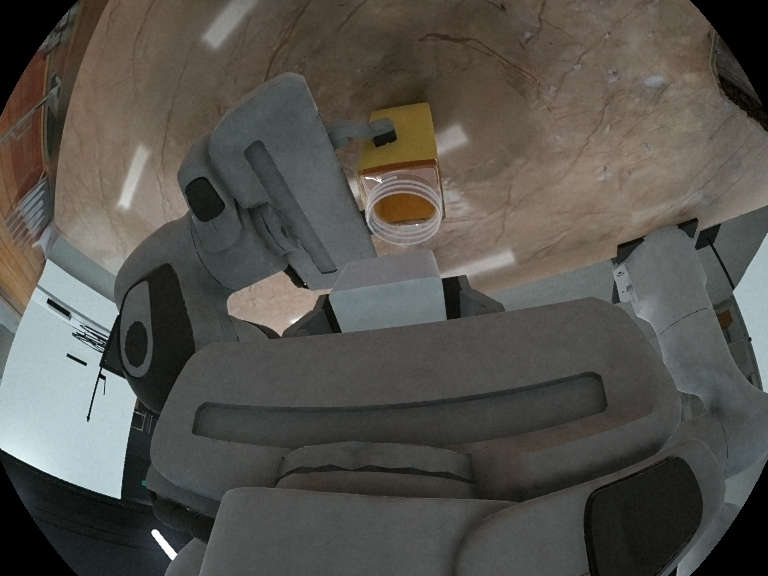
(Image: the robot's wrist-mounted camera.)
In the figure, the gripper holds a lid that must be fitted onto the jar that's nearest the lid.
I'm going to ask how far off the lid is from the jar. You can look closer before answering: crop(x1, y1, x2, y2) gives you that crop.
crop(220, 130, 480, 390)
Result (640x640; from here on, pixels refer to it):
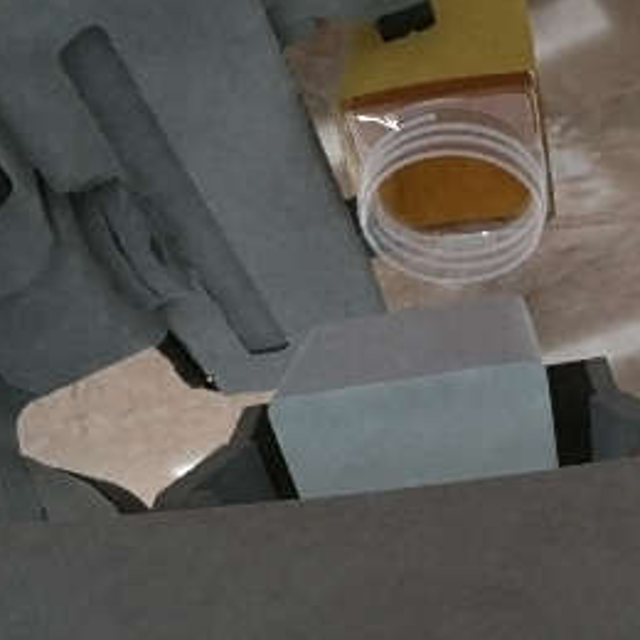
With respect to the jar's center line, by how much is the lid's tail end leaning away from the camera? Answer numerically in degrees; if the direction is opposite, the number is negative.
-25
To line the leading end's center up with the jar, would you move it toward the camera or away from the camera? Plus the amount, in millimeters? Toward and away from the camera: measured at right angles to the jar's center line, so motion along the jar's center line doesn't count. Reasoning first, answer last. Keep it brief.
Leading end at [434, 401], jar at [452, 223]
Gap along the axis ≈ 42.5 mm
Pushed straight on, it lands at [439, 272]
Its miss has a component of 49.0 px away from the camera
Scale that way ≈ 2.57 px/mm
Offset = 49.0 / 2.57 = 19.1 mm
=> toward, 19.1 mm
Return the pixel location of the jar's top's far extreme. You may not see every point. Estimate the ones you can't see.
[450, 284]
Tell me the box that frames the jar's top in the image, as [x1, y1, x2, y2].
[360, 151, 545, 284]
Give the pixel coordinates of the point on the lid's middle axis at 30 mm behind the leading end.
[428, 478]
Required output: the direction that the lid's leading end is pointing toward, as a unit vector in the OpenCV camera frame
[0.08, -0.53, 0.84]
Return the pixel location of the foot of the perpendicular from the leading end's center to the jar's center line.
[449, 356]
